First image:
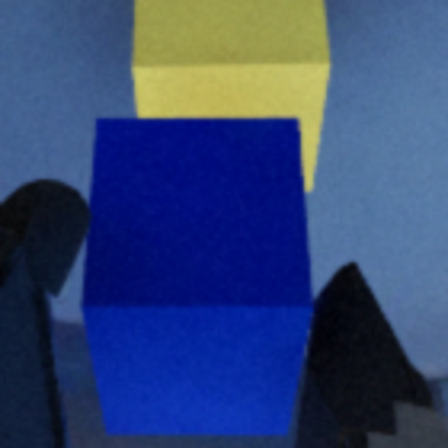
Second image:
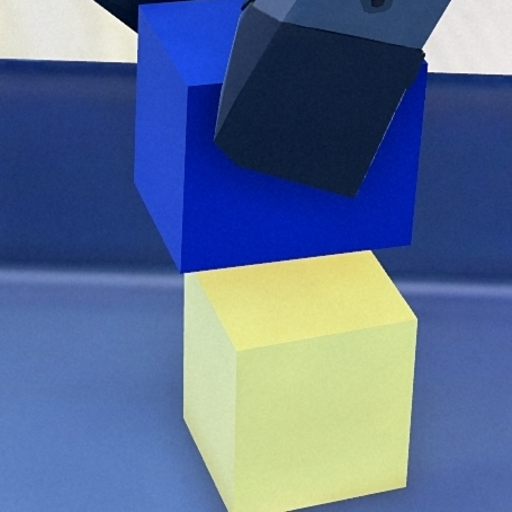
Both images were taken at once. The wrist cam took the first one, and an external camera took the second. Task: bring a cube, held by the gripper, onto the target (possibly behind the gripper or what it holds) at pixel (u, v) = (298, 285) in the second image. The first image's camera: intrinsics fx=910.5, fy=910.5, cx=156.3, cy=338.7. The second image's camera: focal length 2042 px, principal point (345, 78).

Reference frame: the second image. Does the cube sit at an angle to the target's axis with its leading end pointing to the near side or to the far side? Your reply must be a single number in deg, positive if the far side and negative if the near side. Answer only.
0
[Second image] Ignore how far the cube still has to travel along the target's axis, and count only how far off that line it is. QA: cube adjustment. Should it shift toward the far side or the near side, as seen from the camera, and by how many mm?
Near side, 3.6 mm
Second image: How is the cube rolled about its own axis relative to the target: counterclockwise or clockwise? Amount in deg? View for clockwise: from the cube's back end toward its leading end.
1° clockwise
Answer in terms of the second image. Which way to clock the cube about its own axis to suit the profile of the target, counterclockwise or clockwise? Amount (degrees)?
1° counterclockwise
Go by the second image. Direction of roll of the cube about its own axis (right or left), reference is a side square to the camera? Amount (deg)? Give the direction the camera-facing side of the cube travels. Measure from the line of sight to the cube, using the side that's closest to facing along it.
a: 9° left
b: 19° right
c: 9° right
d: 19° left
b
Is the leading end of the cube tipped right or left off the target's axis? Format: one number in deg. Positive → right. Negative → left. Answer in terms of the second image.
-2
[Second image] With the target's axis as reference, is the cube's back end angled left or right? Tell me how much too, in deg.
2° right
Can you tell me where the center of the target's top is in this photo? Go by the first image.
(229, 135)
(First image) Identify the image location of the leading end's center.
(197, 202)
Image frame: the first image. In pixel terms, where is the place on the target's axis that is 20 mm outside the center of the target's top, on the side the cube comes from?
(231, 242)
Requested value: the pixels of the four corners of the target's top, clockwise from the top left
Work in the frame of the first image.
(131, 66), (332, 62), (312, 192), (144, 194)
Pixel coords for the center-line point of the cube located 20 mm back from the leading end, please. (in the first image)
(196, 315)
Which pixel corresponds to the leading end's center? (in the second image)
(269, 213)
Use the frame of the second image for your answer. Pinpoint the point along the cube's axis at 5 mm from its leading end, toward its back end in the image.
(271, 184)
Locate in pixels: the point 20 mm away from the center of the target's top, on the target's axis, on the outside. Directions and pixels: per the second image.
(302, 170)
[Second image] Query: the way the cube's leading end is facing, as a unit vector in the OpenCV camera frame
[-0.07, 0.89, 0.44]
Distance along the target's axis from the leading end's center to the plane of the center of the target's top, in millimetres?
10.4 mm
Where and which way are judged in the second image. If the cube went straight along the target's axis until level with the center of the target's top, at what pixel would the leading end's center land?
(268, 271)
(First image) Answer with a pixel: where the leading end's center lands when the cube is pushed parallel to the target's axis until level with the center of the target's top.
(197, 149)
